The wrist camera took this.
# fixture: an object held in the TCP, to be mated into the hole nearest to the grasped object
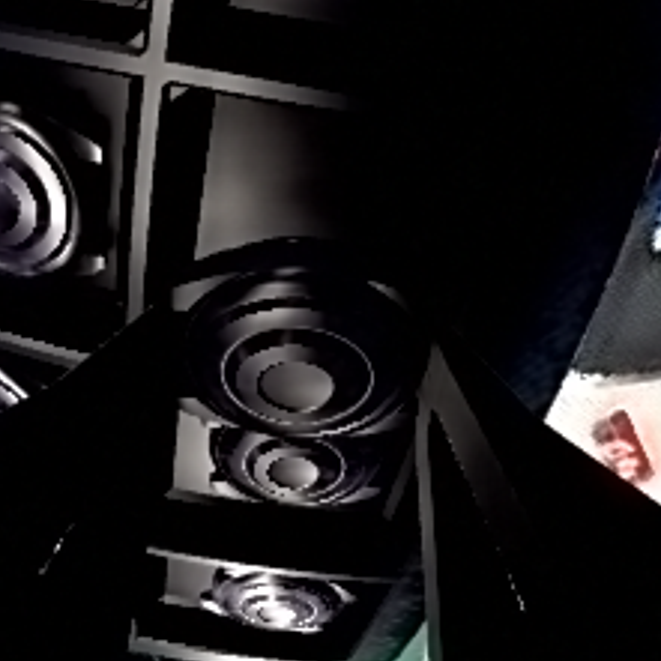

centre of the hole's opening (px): (345,281)
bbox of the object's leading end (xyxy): [179, 231, 423, 405]
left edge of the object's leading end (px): (179,323)

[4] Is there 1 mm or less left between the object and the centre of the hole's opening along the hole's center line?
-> no
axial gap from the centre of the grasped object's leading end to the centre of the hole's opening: 0.94 cm
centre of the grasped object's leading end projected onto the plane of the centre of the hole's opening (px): (302,296)
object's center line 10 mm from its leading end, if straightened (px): (299,369)

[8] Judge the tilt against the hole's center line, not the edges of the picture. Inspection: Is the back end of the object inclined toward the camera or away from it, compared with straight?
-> The back end is inclined 6° away from the camera.

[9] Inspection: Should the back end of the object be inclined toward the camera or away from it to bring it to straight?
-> The back end should be inclined 6° toward the camera.

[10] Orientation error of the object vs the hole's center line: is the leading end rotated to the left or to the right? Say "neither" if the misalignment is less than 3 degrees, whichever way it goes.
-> neither

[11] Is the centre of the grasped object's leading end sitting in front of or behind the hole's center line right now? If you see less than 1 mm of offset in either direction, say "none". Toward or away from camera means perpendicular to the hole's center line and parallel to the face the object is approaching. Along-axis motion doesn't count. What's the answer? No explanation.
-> behind

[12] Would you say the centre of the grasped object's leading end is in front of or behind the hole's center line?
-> behind
